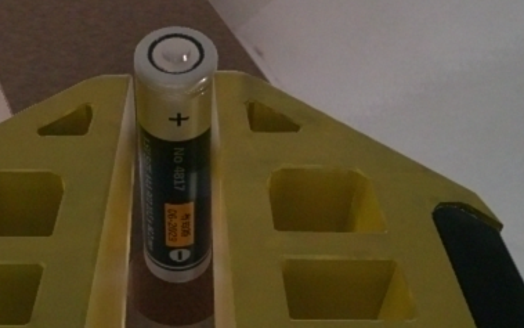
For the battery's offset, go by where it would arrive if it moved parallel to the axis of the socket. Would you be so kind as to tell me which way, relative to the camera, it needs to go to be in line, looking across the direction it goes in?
Toward the camera
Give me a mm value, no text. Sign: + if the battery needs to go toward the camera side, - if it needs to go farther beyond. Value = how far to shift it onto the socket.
2
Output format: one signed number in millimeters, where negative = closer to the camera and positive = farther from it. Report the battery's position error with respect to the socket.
2
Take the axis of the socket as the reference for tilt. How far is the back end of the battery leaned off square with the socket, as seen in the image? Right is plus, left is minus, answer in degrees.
-1.5°
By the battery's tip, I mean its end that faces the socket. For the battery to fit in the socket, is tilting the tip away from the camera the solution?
No
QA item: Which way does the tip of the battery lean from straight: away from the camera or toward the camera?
The tip leans 4.0° away from the camera.
